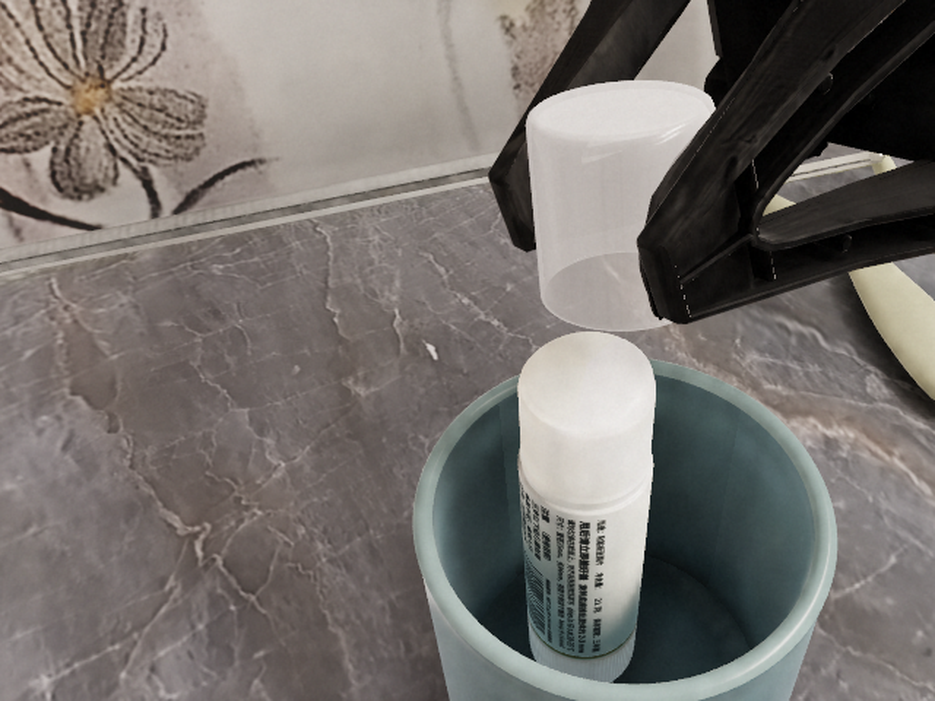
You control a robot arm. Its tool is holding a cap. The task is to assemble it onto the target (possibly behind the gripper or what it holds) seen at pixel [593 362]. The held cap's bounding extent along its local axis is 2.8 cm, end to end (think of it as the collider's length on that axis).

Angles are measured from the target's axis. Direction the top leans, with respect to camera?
Away from the camera.
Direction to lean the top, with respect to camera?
Toward the camera.
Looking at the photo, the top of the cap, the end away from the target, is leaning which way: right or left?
left
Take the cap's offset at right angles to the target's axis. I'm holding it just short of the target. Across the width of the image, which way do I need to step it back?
To the left.
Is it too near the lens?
Yes
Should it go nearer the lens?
No
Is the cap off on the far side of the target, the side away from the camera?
No
